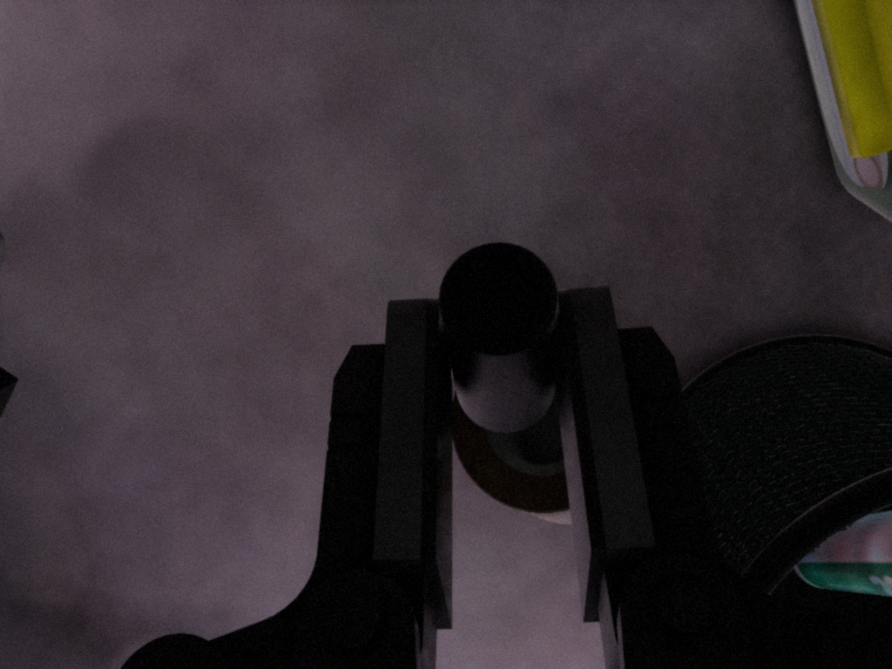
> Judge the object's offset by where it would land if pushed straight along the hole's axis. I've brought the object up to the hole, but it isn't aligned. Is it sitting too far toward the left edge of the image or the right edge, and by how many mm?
The left edge, 2.6 mm

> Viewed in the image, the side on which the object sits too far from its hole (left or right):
Left

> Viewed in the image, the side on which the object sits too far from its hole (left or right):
Left

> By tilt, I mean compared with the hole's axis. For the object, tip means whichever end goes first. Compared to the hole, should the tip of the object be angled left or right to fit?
Right.

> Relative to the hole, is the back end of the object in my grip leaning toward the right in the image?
Yes

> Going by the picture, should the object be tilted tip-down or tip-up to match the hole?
tip-up

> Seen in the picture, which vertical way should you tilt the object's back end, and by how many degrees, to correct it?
Down, 2°

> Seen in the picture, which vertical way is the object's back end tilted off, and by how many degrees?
Up, 2°

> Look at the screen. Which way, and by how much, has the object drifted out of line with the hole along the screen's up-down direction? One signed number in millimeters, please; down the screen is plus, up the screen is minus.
-1.8 mm

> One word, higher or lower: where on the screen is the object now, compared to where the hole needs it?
higher
